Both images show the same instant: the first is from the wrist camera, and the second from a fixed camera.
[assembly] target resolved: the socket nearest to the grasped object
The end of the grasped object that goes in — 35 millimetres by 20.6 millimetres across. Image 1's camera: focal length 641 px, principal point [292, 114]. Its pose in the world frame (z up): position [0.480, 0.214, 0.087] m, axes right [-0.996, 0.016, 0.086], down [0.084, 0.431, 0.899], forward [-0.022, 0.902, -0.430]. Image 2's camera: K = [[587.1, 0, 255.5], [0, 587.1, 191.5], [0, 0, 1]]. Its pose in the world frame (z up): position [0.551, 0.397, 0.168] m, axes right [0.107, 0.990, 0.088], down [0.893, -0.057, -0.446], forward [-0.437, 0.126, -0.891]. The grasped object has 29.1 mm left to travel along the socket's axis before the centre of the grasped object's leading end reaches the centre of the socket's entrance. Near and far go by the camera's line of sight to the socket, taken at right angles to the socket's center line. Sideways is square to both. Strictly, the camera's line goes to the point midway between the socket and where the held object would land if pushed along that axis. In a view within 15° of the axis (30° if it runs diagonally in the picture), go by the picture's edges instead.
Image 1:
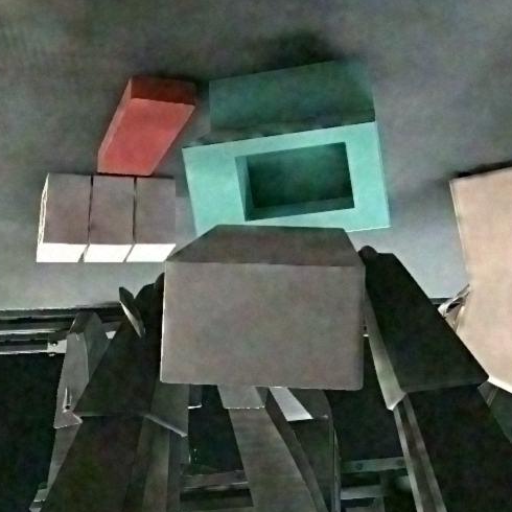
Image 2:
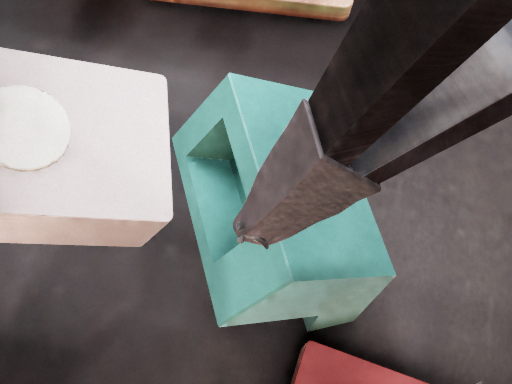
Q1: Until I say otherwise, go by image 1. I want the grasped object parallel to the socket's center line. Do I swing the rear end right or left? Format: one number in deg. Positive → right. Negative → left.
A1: 0
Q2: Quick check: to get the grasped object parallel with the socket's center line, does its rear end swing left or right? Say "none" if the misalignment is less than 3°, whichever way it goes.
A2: none
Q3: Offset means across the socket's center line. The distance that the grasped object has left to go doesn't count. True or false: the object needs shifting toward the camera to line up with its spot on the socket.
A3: True
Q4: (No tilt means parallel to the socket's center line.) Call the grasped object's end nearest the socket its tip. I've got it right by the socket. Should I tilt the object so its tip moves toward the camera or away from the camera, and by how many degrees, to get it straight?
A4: Tip toward the camera, 12°
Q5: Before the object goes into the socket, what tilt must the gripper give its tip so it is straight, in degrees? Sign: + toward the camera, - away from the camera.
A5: +12°
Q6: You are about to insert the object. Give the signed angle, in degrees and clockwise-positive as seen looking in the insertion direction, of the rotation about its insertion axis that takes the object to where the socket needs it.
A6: -10°
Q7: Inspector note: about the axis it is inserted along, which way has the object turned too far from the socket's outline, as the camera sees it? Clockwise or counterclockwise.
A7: clockwise
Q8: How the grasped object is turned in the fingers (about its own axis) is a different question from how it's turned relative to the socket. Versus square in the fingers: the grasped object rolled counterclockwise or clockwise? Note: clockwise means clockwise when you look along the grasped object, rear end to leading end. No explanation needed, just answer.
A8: clockwise
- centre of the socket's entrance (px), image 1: [294, 182]
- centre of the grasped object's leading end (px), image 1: [279, 263]
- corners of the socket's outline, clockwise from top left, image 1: [234, 156], [345, 141], [354, 208], [245, 221]
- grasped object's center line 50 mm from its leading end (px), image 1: [268, 302]
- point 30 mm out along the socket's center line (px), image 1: [281, 205]
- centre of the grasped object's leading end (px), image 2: [155, 163]
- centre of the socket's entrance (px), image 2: [217, 190]
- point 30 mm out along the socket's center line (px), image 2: [120, 184]
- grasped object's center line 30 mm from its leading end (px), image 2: [17, 149]
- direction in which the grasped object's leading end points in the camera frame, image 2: [0.89, 0.07, 0.45]
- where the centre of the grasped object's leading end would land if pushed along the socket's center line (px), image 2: [253, 171]
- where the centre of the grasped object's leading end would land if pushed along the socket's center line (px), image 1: [291, 233]
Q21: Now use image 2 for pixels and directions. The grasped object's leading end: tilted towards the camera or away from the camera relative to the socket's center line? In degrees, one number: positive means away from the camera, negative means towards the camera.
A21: -12
